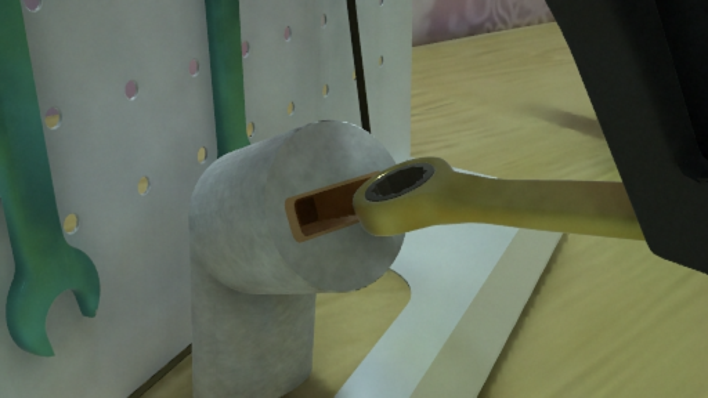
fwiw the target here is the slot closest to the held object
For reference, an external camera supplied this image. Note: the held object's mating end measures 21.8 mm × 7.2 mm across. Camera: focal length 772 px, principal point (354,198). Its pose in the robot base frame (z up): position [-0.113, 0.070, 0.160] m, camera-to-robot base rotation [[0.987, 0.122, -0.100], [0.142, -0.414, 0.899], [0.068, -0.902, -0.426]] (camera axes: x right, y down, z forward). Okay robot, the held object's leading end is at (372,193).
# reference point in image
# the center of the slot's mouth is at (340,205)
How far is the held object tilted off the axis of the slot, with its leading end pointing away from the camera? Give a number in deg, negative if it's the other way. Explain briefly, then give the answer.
If it were straight, the held object would be seen about 36° from end-on
It's seen about 38° from end-on
Its tail end leans 38 - 36 = 2° away from the camera, so its leading end points towards the camera
Answer: -2
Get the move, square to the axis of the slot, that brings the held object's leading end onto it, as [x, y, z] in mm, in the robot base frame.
[-4.5, -5.2, -0.8]
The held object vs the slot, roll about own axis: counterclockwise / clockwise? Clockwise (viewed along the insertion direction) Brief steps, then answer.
Across its leading end, its midline runs from (366,179) to (378,207)
Matched to the slot, that would run from (369,177) to (375,209)
So it's rolled about 17° counterclockwise
Answer: counterclockwise
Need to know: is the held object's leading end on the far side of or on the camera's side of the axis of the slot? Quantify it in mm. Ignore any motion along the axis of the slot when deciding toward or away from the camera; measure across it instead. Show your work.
Leading end at (372,193), slot at (340,205)
Gap along the axis ≈ 3.0 mm
Pushed straight in, it lands at (364,194)
Its miss has a component of 25.3 px away from the camera
Scale that way ≈ 3.74 px/mm
Offset = 25.3 / 3.74 = 6.8 mm
Answer: 6.8 mm to the far side
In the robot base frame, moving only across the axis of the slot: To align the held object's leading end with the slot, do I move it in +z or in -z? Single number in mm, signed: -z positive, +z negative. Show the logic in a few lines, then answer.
Move down in the image ≈ 1.3 mm, along [0.30, -0.38, -0.87]
Move away from the camera ≈ -6.8 mm, along [0.72, 0.69, -0.05]
z: 1.3 × -0.87 + -6.8 × -0.05 = -0.8 mm
Answer: +0.8
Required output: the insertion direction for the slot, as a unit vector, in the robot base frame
[-0.62, 0.61, -0.48]
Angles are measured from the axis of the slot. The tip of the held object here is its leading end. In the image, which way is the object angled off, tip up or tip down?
Tip up
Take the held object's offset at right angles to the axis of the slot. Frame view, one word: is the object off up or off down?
up
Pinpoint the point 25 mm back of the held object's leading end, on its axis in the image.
(452,198)
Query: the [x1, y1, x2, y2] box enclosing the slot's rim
[292, 175, 385, 237]
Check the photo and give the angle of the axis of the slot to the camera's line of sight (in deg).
34
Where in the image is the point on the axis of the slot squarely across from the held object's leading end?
(348,203)
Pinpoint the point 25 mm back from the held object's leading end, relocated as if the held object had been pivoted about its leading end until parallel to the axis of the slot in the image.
(447,178)
